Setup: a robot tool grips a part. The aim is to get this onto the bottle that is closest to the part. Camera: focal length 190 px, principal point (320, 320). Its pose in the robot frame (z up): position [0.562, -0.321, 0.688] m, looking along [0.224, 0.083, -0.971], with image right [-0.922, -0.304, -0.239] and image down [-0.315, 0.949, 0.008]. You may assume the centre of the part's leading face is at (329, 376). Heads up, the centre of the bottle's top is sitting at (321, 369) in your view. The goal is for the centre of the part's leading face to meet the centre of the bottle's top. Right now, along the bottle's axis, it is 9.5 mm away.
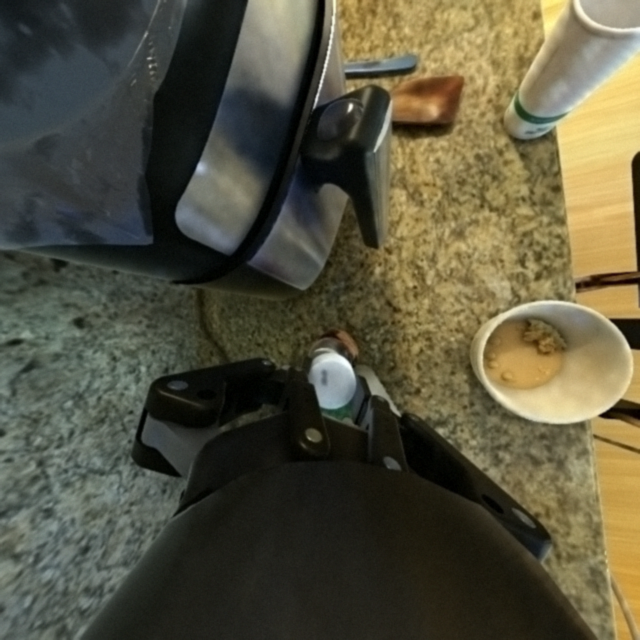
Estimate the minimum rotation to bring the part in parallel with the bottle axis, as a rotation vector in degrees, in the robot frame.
[-1, 13, 0]
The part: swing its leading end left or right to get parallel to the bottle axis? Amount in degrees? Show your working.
Leading end at (329, 376)
10 mm back along its center line: (330, 380)
If it were straight, that would be at (327, 379)
The difference has a component of 2.7 px right
At about 1.21 px/mm, that's 2.7 / 1.21 = 2.2 mm
Its tail end leans asin(2.2 / 10) = 13° that way, so its leading end points left
Answer: Right, 13°
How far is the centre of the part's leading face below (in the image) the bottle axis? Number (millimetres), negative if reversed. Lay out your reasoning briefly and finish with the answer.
Leading end at (329, 376), bottle at (321, 369)
Gap along the axis ≈ 9.5 mm
Pushed straight on, it lands at (331, 373)
Its miss has a component of 3.0 px toward the bottom of the picture
Scale that way ≈ 1.09 px/mm
Offset = 3.0 / 1.09 = 2.8 mm
Answer: 2.8
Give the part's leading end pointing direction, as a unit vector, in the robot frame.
[0.22, 0.02, -0.97]
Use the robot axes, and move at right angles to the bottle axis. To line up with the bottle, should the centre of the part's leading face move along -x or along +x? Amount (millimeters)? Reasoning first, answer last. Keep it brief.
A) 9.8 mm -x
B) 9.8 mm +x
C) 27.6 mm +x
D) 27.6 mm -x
Move right ≈ -9.4 mm, along [-0.95, -0.31, 0.00]
Move toward the bottom of the picture ≈ -2.8 mm, along [-0.31, 0.95, 0.00]
x: -9.4 × -0.95 + -2.8 × -0.31 = 9.8 mm
Answer: B
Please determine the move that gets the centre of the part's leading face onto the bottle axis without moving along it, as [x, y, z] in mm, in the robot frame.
[9.8, 0.3, 0.0]
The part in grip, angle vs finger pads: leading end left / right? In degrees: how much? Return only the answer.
Left, 1°
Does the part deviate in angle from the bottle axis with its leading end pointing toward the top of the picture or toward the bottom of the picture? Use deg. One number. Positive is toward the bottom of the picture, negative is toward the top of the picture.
-3
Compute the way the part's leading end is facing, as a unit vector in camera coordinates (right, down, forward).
[0.02, -0.06, 1.00]
